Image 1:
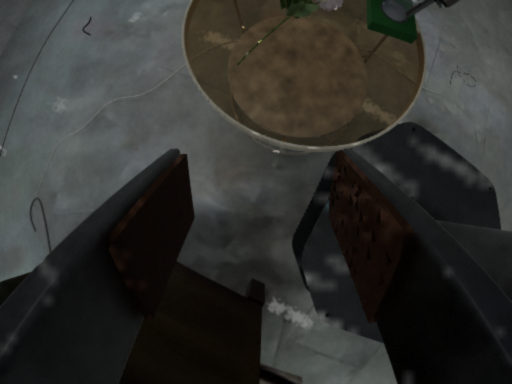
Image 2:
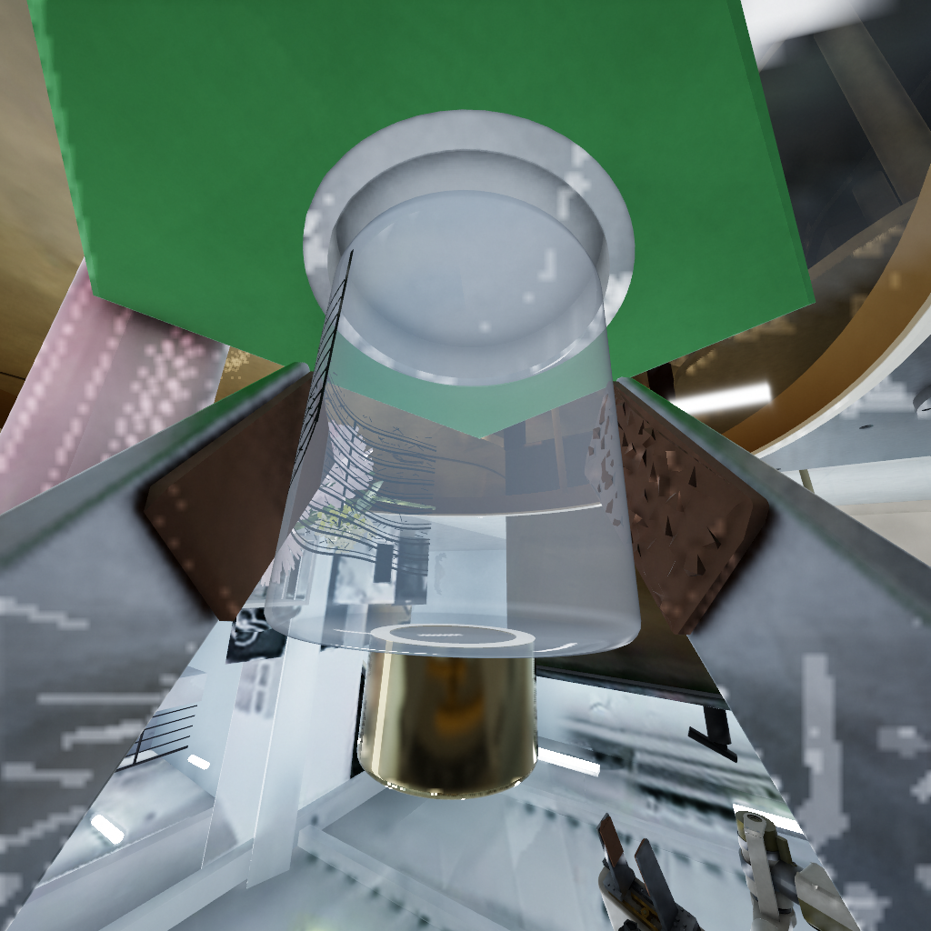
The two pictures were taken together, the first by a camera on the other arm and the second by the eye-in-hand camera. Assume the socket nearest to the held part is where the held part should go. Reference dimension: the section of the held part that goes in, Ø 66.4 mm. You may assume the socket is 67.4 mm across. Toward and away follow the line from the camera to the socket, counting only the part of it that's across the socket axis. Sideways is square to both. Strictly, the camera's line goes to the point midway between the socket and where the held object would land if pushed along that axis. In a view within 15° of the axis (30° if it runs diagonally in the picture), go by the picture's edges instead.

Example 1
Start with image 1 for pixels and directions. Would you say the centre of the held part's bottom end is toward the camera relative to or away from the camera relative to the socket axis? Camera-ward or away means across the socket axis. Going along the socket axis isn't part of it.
toward

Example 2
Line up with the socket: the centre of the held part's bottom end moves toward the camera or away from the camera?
away

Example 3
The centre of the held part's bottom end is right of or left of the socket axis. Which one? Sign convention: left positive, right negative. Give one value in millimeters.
2

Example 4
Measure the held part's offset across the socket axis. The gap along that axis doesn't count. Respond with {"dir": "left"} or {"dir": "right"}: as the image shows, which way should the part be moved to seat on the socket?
{"dir": "right"}

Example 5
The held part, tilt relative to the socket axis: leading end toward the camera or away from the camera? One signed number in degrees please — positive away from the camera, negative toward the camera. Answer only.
-0.9
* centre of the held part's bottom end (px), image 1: [393, 10]
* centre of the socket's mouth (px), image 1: [394, 10]
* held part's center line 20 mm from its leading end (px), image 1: [397, 6]
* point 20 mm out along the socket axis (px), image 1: [397, 6]
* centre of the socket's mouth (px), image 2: [467, 305]
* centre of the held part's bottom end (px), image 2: [467, 318]
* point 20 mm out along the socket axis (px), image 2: [465, 372]
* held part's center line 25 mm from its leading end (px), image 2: [463, 402]
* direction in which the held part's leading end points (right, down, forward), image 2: [0.04, -0.94, 0.33]
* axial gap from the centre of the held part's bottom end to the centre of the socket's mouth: 1 mm
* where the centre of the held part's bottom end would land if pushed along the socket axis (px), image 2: [467, 316]
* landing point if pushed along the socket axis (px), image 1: [393, 11]

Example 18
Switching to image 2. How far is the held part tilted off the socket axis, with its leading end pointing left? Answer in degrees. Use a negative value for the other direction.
-0.7

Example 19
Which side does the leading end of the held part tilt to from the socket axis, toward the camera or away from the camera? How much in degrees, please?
0.7° away
